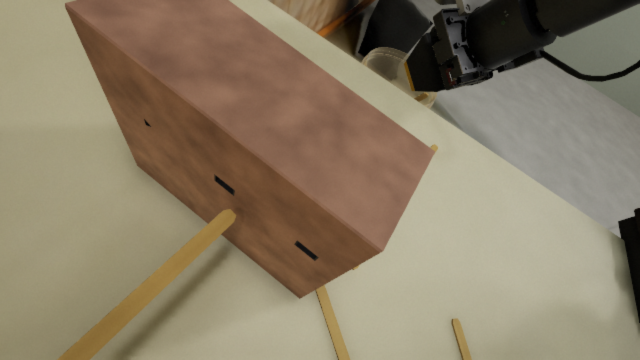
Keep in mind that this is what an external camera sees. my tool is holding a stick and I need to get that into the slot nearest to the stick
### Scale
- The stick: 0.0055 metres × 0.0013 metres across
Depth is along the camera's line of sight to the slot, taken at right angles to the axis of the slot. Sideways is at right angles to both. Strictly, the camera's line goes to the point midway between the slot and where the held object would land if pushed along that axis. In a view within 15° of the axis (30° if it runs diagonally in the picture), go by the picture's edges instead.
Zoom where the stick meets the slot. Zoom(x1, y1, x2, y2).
zoom(160, 150, 290, 280)
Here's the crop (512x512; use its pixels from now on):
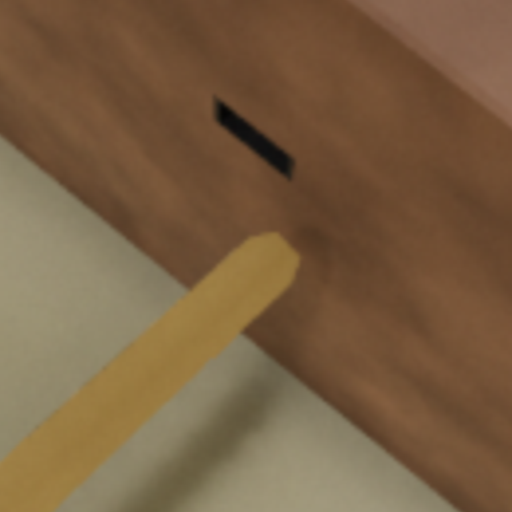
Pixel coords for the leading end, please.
(286, 245)
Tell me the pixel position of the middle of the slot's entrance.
(253, 139)
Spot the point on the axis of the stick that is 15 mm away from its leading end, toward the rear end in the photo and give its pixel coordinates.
(154, 367)
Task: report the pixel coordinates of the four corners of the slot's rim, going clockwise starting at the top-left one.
(219, 101), (288, 156), (286, 176), (220, 122)
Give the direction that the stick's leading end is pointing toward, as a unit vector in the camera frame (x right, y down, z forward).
[0.56, -0.62, 0.55]
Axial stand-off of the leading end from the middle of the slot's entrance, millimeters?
5 mm
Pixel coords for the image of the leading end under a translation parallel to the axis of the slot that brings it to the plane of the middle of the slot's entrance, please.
(325, 207)
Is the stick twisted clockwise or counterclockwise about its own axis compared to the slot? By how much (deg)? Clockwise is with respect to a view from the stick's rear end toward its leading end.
Unclear from this view: probably between 24.0° clockwise and 7.0° counterclockwise. A closer look or another angle would help.
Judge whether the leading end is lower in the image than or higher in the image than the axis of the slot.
lower
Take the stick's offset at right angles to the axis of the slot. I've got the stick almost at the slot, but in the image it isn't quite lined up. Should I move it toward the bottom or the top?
top
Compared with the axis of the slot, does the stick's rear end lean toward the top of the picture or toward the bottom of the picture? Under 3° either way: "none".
none
